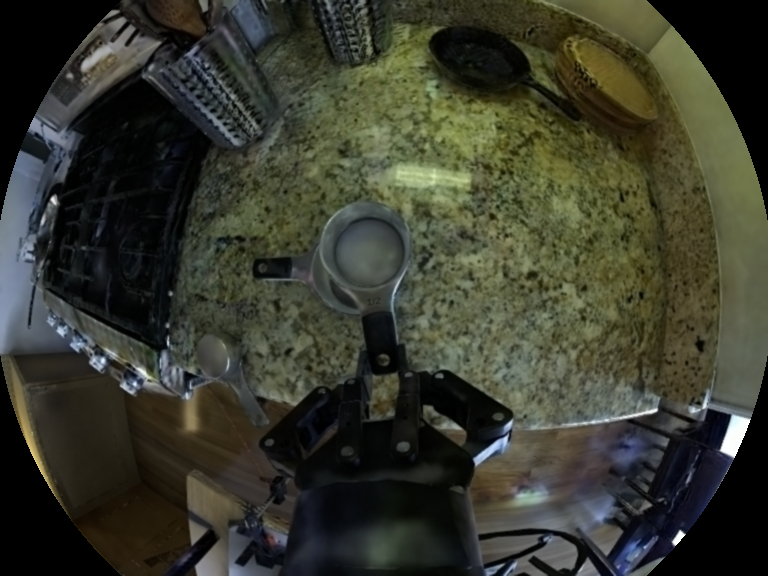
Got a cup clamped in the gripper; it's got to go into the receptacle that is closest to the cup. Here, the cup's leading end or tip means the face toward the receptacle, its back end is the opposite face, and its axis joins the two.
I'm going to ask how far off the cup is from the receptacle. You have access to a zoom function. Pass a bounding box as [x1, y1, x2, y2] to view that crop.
[260, 140, 480, 360]
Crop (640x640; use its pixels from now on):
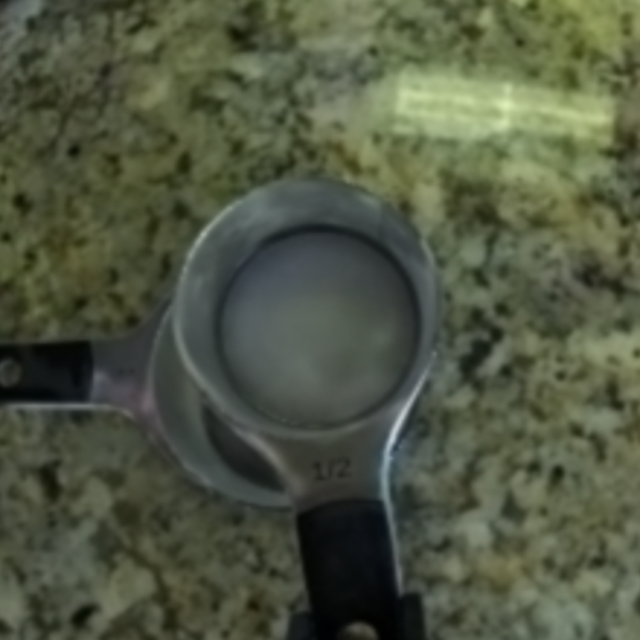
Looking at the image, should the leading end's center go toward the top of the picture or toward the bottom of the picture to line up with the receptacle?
Down
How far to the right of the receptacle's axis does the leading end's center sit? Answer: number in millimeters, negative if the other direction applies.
12
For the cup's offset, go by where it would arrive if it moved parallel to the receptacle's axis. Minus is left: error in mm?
12 mm
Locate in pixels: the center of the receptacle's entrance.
[280, 369]
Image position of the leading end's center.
[317, 326]
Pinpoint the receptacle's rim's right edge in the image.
[418, 368]
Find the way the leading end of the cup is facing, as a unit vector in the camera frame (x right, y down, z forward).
[0.04, 0.02, 1.00]
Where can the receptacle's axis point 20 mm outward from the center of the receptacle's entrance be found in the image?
[269, 358]
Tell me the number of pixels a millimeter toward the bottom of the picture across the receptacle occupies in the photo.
3.2
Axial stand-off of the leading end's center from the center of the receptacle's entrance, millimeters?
Can't tell exactly when looking along the axis: about 0 to 21 mm. A side view would help.
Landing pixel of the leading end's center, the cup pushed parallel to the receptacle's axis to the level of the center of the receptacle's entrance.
[318, 328]
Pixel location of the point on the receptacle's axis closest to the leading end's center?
[278, 367]
